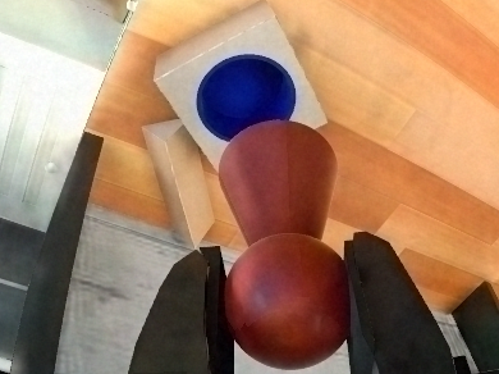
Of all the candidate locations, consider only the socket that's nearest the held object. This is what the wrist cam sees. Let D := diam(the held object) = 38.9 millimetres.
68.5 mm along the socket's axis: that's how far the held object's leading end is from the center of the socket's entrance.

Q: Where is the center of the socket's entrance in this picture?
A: [246, 101]
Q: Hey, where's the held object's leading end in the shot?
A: [278, 171]
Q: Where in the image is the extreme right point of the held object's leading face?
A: [336, 159]
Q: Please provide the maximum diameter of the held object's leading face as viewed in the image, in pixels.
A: 119 px
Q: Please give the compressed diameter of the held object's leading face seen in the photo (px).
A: 99 px
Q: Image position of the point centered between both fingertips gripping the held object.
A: [285, 273]
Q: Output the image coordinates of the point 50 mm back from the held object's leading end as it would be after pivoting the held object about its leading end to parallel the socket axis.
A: [311, 285]
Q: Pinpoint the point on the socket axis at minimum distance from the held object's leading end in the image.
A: [270, 190]
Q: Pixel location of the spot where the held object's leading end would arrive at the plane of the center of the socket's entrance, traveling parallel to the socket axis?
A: [252, 86]
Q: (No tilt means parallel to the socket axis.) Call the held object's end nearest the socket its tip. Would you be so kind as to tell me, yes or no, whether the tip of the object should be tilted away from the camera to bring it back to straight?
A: No
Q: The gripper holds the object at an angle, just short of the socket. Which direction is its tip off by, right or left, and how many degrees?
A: Right, 7 degrees
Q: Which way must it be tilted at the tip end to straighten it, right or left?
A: left
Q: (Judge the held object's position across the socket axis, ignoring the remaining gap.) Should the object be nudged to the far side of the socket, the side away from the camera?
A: Yes
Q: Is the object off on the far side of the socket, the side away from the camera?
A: No
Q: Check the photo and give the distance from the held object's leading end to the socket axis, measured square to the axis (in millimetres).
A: 8 mm
